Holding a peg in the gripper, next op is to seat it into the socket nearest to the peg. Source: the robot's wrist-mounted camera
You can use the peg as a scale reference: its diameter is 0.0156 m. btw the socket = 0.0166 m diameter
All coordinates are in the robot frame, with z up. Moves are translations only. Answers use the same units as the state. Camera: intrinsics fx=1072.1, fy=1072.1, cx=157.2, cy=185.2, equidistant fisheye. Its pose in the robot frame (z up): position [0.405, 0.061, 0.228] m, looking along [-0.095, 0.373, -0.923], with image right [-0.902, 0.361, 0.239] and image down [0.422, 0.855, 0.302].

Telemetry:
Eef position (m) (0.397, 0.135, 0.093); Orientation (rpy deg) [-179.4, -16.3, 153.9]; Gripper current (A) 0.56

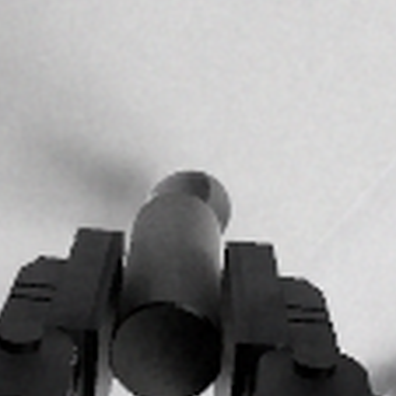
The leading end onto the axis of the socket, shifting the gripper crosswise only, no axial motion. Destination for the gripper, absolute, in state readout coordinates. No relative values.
(0.393, 0.137, 0.093)
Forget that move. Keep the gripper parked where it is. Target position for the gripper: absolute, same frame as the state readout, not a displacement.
(0.397, 0.135, 0.093)
